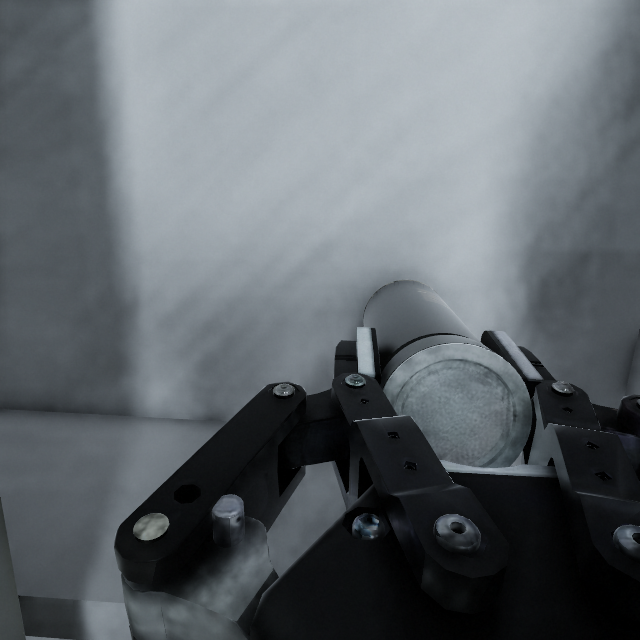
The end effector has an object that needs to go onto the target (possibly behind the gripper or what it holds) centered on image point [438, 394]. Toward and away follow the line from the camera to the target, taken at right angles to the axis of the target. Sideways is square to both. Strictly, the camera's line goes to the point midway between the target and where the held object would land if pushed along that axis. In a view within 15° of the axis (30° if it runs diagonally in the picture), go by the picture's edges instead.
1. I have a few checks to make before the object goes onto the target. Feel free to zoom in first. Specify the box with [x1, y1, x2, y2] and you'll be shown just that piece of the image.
[310, 250, 530, 470]
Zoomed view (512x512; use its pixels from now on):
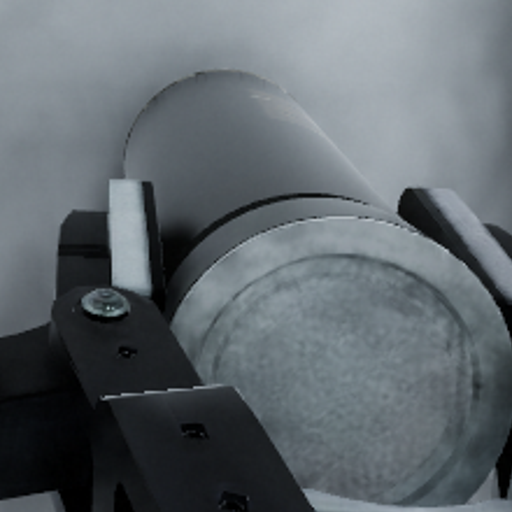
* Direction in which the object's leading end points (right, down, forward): [0.06, -0.14, 0.99]
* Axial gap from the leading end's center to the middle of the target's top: 11 mm

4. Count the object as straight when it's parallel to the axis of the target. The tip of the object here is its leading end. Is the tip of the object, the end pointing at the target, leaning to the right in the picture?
No

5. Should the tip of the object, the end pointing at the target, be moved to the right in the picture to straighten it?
Yes
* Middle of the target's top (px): (299, 335)
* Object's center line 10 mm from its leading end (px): (328, 383)

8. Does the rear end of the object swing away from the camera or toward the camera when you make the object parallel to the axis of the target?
Away
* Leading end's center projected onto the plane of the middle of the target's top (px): (295, 321)
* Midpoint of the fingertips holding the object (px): (270, 236)
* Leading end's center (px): (311, 356)
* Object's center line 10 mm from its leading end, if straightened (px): (328, 393)

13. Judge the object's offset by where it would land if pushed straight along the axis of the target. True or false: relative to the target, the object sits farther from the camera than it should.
False
